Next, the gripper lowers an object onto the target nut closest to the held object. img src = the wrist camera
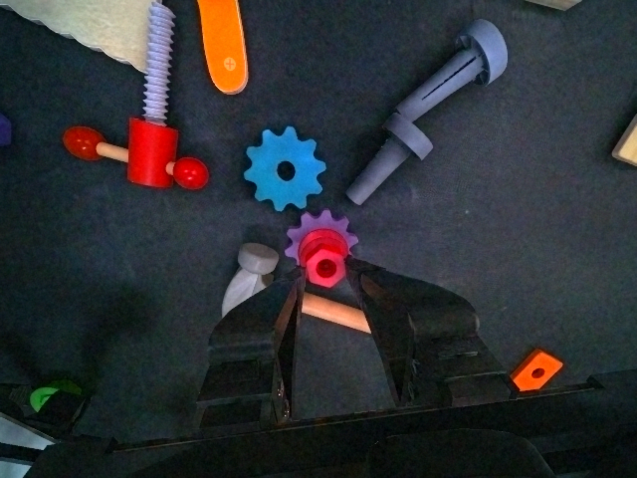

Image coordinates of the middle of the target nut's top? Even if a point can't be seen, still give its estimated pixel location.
(323, 253)
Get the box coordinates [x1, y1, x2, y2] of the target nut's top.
[297, 229, 349, 277]
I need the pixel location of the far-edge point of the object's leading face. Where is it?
(328, 283)
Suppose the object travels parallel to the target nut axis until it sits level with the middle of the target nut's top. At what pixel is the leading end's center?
(324, 260)
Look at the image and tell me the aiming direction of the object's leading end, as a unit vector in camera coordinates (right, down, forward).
[-0.04, -0.29, 0.96]
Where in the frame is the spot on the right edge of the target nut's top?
(349, 249)
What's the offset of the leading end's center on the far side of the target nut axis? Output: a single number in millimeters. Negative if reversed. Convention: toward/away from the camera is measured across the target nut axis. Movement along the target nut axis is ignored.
5.2
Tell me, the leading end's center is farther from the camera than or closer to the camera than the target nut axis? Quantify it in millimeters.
5.2 mm farther
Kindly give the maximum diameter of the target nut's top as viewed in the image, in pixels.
52
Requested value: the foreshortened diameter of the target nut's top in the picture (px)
48
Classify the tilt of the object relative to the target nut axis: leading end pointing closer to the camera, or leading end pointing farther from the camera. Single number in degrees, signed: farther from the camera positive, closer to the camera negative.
0
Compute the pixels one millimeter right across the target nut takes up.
1.5
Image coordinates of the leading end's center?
(324, 261)
